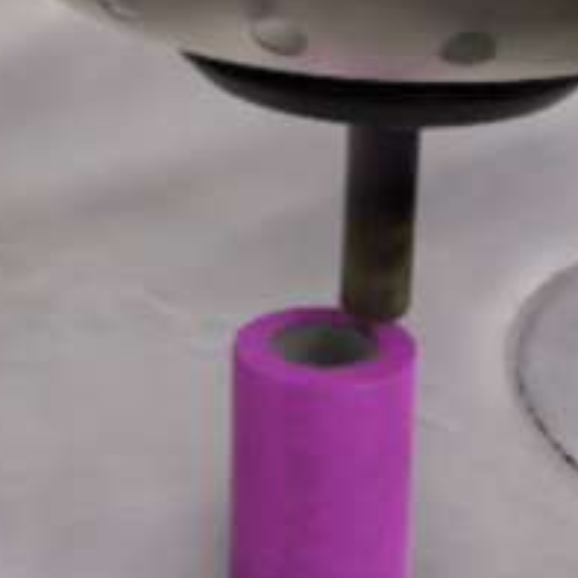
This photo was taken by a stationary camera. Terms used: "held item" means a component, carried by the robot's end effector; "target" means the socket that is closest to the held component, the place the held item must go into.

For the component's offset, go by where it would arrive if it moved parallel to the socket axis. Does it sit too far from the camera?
Yes.
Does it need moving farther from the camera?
No.
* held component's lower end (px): (374, 314)
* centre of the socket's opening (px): (325, 344)
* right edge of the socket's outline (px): (373, 346)
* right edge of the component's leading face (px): (410, 316)
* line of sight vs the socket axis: 64.7°
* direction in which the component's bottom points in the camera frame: [-0.03, 0.95, 0.32]
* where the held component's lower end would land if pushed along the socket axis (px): (373, 325)
